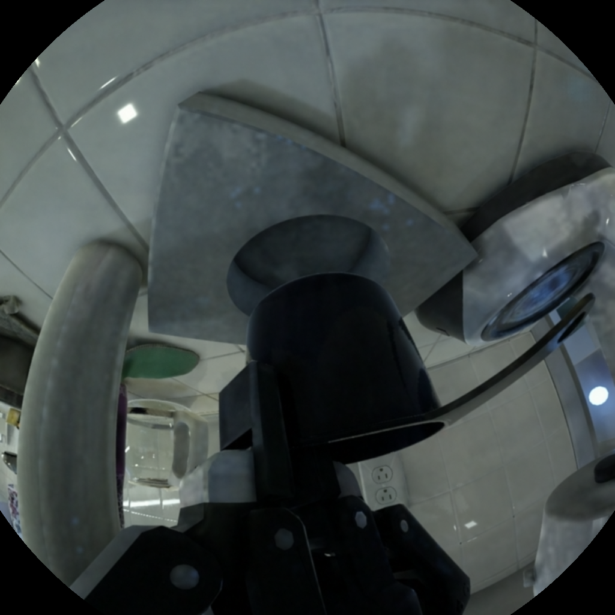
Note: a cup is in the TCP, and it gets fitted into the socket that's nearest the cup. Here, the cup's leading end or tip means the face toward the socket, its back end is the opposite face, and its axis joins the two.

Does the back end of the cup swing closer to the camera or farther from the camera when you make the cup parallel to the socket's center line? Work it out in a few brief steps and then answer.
If it were straight, the cup would be seen about 61° from end-on
It's seen about 53° from end-on
Its back end leans 61 - 53 = 8° closer to the camera, so its leading end points farther from the camera
=> farther

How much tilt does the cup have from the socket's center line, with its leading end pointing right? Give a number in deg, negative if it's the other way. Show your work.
Leading end at [322, 325]
50 mm back along its center line: [343, 428]
If it were straight, that would be at [344, 430]
The difference has a component of 1.2 px left
At about 2.58 px/mm, that's 1.2 / 2.58 = 0.5 mm
Its back end leans asin(0.5 / 50) = 1° that way, so its leading end points right
=> 1

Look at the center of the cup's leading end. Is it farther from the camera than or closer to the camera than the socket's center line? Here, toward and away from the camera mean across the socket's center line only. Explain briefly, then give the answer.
Leading end at [322, 325], socket at [311, 283]
Gap along the axis ≈ 15.8 mm
Pushed straight in, it lands at [316, 298]
Its miss has a component of 15.5 px farther from the camera
Scale that way ≈ 1.23 px/mm
Offset = 15.5 / 1.23 = 12.6 mm
=> farther

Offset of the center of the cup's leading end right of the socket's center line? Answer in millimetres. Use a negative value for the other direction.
0.7
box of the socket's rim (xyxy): [226, 215, 390, 326]
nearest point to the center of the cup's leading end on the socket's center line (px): [317, 311]
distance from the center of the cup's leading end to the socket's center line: 12.7 mm
